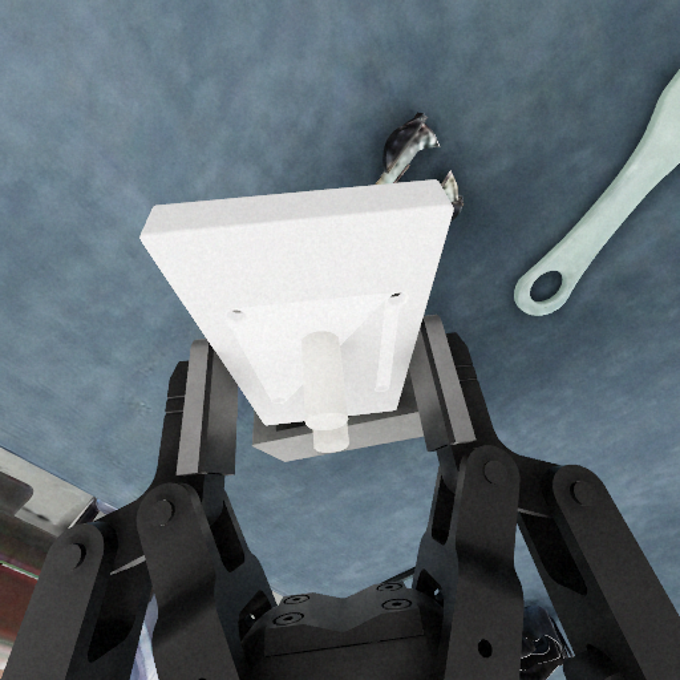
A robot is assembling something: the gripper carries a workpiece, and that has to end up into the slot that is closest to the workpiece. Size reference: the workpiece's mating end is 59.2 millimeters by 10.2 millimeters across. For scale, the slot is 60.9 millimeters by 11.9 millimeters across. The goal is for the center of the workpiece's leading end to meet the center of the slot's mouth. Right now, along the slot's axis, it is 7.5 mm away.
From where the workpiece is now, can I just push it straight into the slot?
Not yet. Swing the workpiece's rear end 14° left, pivoting on its leading end. Move the workpiece 0.28 cm up in the image. Then slide it straight in.
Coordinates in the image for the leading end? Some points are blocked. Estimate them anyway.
[330, 407]
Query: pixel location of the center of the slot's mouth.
[334, 407]
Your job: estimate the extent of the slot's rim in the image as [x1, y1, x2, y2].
[275, 382, 399, 431]
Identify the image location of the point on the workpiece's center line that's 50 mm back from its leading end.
[320, 345]
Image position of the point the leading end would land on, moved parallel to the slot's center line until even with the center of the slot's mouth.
[334, 413]
